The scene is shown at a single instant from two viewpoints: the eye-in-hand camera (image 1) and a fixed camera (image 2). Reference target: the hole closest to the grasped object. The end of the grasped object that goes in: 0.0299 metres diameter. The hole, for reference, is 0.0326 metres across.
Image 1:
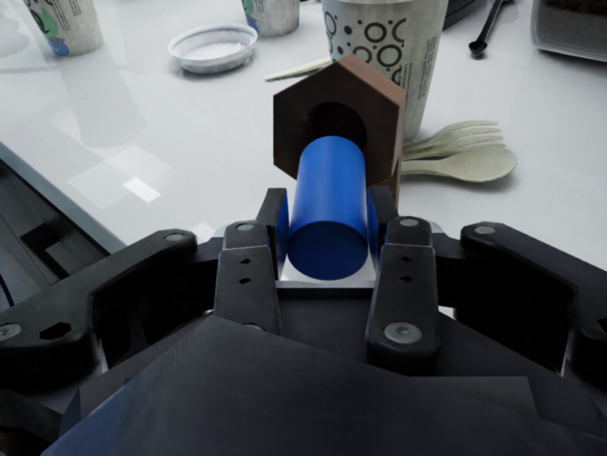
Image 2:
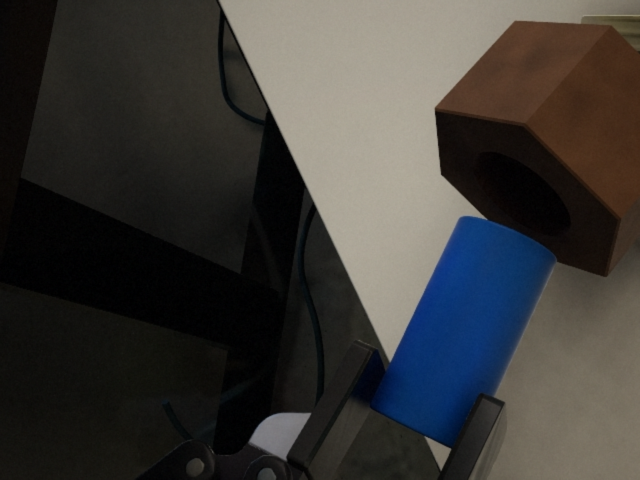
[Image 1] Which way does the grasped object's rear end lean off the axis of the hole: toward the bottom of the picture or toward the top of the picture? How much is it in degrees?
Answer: 14° down

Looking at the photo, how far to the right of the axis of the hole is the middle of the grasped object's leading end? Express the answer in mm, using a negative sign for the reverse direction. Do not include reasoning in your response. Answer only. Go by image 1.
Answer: +2.2

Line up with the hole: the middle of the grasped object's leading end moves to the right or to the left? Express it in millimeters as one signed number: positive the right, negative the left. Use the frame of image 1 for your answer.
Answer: -2.2

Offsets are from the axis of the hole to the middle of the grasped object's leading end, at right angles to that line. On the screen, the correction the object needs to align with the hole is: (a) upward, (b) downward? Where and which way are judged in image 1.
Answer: (a) upward

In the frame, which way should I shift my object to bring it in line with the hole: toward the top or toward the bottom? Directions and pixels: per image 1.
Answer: top

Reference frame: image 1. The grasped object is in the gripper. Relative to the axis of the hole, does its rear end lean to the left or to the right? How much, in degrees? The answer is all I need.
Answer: 11° right

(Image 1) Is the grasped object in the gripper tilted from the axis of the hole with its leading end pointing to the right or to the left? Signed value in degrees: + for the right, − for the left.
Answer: -11
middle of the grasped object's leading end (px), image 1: (332, 164)
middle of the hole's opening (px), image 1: (332, 137)
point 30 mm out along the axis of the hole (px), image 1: (316, 156)
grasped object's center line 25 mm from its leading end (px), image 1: (330, 196)
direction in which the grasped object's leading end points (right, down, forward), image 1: [0.07, -0.64, 0.76]
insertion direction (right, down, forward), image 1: [0.27, -0.42, 0.86]
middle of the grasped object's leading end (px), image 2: (507, 239)
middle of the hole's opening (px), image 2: (520, 194)
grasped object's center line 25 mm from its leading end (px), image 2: (470, 318)
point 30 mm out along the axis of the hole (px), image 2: (453, 272)
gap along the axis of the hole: 8.9 mm
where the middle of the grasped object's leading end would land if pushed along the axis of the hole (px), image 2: (526, 216)
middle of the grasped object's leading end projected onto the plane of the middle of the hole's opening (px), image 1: (336, 158)
